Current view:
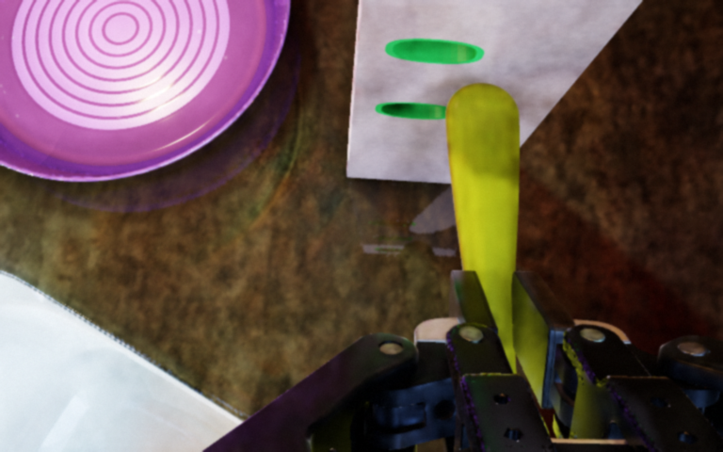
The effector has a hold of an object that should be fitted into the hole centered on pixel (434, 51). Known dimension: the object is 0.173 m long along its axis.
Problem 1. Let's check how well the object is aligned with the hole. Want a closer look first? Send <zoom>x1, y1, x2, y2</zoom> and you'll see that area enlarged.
<zoom>270, 0, 670, 400</zoom>
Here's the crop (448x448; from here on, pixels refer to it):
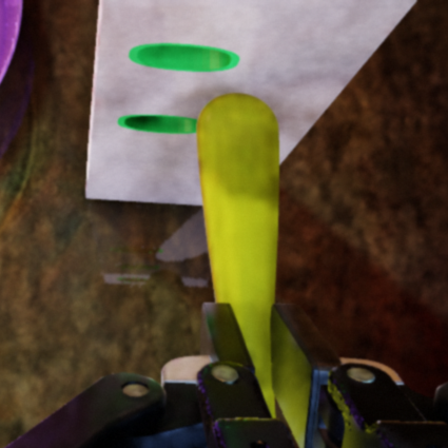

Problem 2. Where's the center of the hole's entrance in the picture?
[184, 58]

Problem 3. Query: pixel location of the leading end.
[235, 93]

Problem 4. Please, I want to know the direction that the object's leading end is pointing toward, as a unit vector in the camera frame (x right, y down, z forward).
[-0.01, -0.99, 0.14]

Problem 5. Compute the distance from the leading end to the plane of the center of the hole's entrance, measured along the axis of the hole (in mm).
4

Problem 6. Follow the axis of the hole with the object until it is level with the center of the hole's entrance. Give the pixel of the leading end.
[235, 80]

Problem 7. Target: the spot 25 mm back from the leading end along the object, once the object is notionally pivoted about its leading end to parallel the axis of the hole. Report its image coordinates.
[236, 176]

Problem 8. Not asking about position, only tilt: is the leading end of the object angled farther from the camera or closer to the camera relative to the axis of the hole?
closer

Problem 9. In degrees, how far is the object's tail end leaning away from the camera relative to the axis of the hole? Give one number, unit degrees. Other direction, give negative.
7

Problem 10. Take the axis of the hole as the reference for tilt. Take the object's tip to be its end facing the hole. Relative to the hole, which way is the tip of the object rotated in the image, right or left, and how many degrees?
Left, 2 degrees

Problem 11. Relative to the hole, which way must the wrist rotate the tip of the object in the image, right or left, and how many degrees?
Right, 2 degrees

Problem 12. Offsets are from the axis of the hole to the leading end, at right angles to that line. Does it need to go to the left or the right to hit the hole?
left

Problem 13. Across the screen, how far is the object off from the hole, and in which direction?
14 mm to the right

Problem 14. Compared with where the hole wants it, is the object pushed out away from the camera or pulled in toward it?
Pushed out

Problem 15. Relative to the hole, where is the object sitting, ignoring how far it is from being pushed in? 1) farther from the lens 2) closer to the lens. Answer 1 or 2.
1
